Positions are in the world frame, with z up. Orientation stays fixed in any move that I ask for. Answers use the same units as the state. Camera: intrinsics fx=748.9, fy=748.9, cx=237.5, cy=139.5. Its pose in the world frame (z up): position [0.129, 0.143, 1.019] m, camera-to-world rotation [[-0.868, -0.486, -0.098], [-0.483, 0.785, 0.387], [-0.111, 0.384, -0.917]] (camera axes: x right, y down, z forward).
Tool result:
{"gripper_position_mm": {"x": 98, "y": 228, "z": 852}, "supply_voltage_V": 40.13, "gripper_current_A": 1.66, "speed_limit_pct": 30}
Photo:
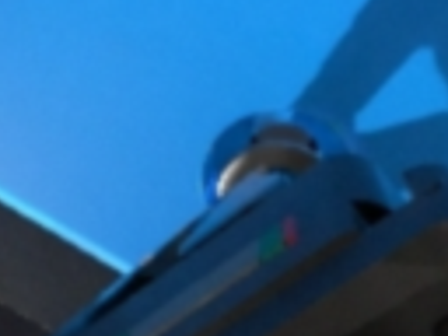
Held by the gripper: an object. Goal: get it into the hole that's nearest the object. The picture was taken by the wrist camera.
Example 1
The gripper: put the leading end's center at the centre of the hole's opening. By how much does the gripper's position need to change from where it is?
{"x": 0, "y": 0, "z": -6}
